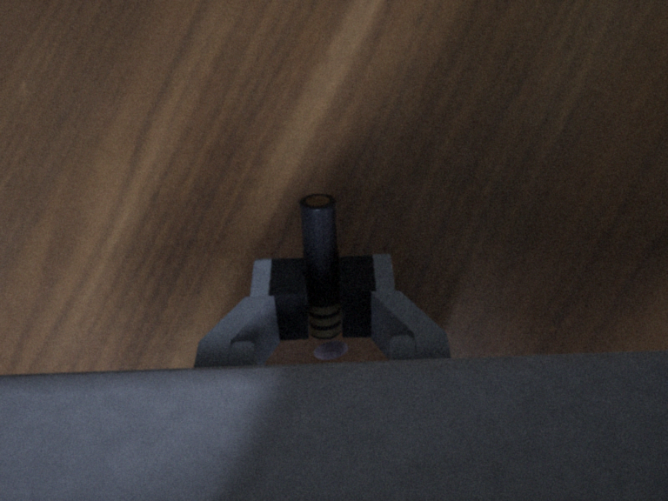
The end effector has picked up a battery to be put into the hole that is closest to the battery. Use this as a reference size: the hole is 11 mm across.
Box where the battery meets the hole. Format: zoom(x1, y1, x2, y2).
zoom(200, 220, 410, 430)
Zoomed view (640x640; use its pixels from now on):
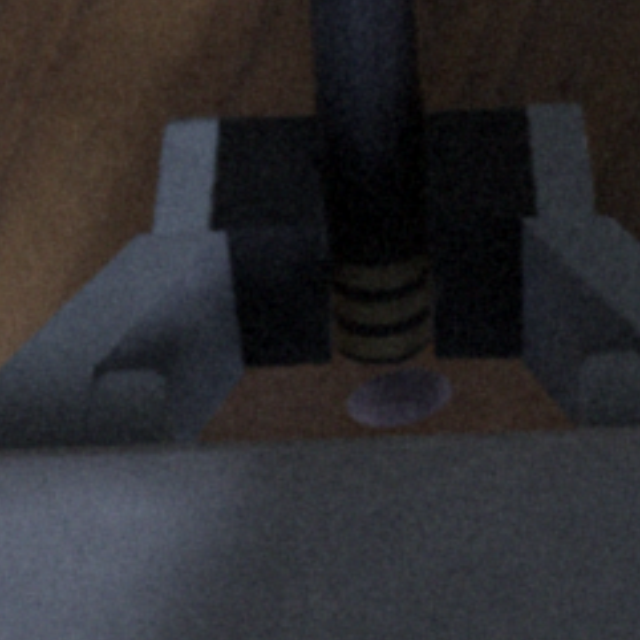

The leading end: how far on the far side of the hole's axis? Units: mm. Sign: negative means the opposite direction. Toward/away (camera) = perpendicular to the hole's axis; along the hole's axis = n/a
-3.9

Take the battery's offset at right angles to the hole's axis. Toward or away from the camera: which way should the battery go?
Away from the camera

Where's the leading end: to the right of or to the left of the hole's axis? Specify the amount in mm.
Left, 0.6 mm

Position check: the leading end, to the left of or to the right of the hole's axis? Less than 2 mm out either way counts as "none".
none

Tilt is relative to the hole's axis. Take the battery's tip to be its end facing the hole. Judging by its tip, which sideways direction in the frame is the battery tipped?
Left

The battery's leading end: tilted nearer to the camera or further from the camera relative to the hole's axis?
Further

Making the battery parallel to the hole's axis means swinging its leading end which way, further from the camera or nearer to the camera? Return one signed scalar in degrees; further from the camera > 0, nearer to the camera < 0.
-8
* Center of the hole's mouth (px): (399, 397)
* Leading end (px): (382, 344)
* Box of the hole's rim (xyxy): [347, 369, 451, 426]
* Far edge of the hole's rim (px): (393, 371)
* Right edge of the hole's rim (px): (451, 385)
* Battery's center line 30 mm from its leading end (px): (367, 82)
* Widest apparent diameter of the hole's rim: 107 px
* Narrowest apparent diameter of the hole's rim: 54 px
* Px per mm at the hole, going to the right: 9.7
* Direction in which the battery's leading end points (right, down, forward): [0.04, 0.87, 0.50]
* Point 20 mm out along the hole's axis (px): (363, 225)
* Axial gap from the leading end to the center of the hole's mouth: 8.6 mm
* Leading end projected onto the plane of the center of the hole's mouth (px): (397, 417)
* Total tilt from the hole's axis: 11°
